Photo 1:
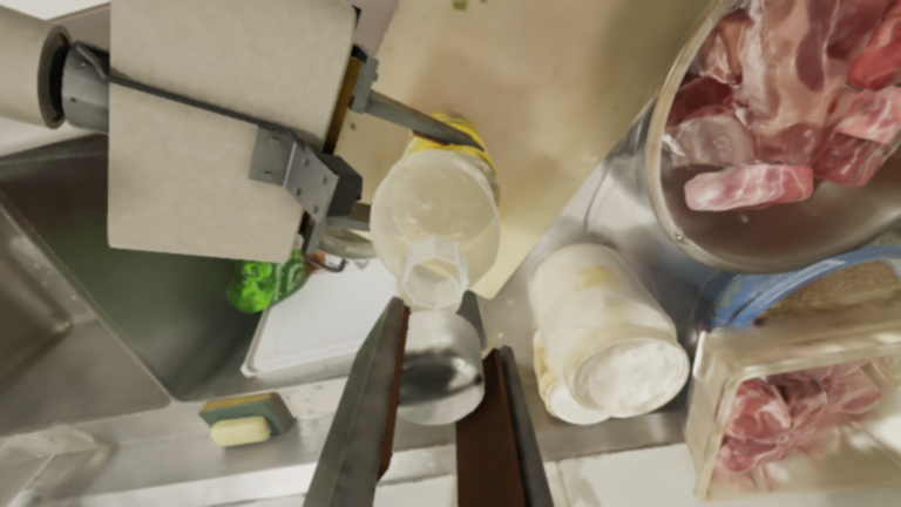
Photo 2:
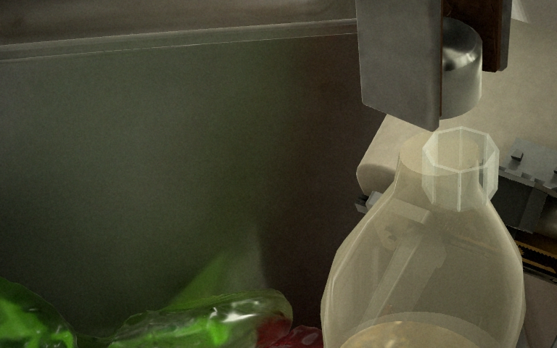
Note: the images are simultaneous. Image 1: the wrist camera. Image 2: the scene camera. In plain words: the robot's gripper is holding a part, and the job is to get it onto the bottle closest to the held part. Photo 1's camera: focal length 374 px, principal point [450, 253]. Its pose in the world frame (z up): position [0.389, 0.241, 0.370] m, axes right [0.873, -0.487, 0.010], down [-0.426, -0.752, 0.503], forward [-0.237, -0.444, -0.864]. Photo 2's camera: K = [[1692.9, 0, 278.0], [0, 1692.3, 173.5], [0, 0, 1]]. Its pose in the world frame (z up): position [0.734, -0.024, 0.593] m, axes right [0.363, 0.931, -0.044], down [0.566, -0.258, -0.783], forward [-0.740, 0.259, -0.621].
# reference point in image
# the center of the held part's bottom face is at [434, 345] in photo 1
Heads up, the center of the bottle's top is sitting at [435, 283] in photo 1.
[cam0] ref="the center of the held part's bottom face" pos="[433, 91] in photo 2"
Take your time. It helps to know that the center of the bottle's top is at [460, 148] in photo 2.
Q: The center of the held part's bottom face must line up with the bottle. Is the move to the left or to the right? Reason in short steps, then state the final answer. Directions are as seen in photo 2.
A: Leading end at [433, 91], bottle at [460, 148]
Gap along the axis ≈ 22.2 mm
Pushed straight on, it lands at [433, 147]
Its miss has a component of 28.0 px to the left
Scale that way ≈ 3.11 px/mm
Offset = 28.0 / 3.11 = 9.0 mm
Answer: Right
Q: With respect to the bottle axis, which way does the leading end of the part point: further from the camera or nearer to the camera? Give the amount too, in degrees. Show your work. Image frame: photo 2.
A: If it were straight, the part would be seen about 54° from end-on
It's seen about 54° from end-on
Its back end leans 54 - 54 = 0°
Answer: 0°
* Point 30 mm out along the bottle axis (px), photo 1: [432, 341]
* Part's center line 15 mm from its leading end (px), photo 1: [432, 382]
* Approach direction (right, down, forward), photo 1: [-0.01, -0.50, 0.86]
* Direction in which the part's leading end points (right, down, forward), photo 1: [-0.01, -0.51, 0.86]
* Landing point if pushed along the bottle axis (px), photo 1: [435, 303]
